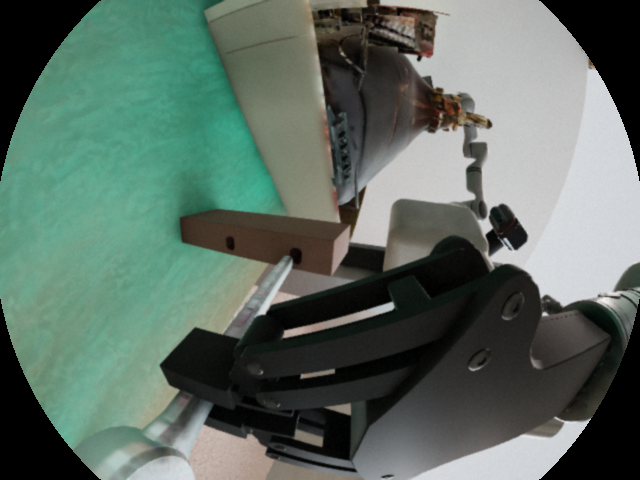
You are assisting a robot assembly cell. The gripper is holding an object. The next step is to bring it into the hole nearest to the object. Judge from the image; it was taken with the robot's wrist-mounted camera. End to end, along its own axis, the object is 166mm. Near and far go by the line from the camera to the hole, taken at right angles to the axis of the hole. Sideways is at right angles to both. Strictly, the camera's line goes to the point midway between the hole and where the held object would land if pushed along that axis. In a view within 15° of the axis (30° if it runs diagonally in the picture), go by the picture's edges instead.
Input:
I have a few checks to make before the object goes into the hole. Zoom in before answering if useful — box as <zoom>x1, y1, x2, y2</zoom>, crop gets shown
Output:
<zoom>250, 230, 350, 330</zoom>
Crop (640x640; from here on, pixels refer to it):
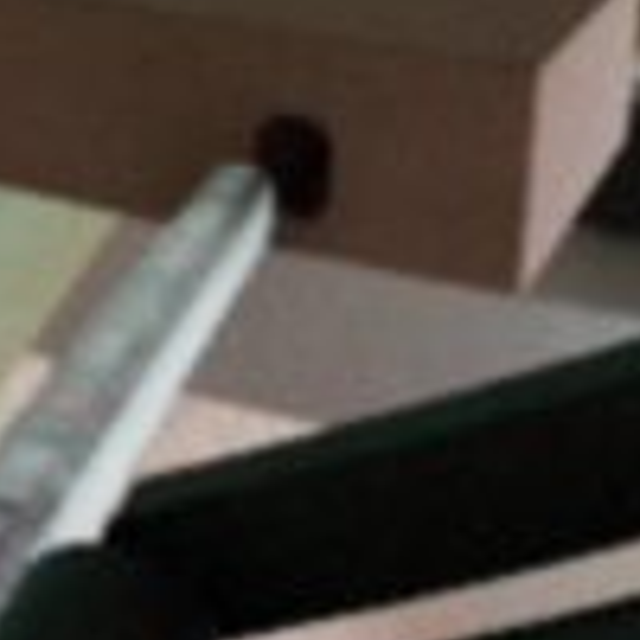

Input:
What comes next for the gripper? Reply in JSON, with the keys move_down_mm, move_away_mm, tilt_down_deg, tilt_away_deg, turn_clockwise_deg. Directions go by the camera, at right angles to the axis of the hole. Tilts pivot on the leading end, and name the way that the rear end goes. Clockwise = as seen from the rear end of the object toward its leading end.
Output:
{"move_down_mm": 0.2, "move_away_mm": -5.5, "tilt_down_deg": -7, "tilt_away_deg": 11, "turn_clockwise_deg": 0}

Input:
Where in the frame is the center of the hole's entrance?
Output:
(292,166)

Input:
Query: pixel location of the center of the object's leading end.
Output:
(242,203)

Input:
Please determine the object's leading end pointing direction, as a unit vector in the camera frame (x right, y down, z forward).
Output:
[0.09, -0.24, 0.97]

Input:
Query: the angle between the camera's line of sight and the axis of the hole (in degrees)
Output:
31

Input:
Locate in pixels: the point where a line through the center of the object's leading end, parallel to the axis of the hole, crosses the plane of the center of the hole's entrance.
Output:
(257,191)
